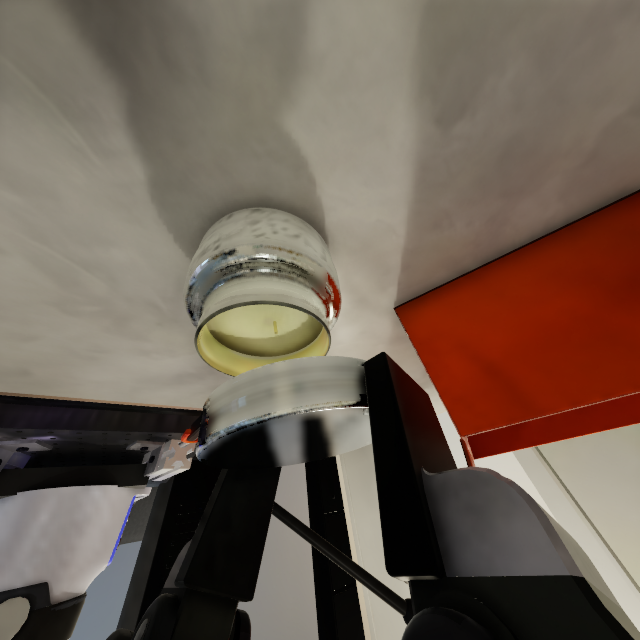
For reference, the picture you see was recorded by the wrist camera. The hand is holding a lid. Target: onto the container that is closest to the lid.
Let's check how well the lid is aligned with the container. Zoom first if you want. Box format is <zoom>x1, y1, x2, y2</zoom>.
<zoom>120, 150, 480, 510</zoom>
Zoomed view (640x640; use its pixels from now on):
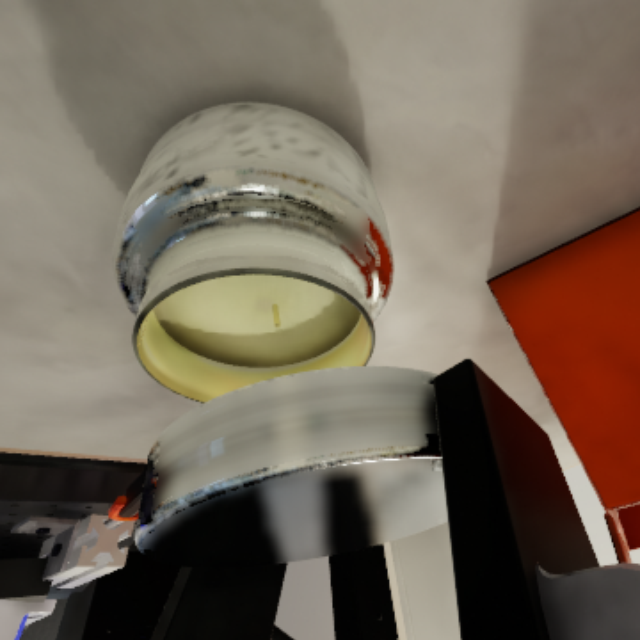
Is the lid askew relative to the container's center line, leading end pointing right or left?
left
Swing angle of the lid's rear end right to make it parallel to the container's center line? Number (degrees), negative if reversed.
-2
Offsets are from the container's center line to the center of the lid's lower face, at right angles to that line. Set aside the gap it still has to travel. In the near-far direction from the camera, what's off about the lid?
It's too near the camera.
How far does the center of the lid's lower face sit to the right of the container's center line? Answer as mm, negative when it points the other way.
13.4
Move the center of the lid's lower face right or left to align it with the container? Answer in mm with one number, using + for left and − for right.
13.4
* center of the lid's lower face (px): (326, 452)
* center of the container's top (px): (262, 355)
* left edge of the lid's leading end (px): (154, 474)
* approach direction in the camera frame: [-0.14, -0.74, 0.66]
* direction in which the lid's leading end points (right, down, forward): [-0.17, -0.73, 0.66]
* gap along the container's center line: 28.0 mm
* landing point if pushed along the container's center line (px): (316, 340)
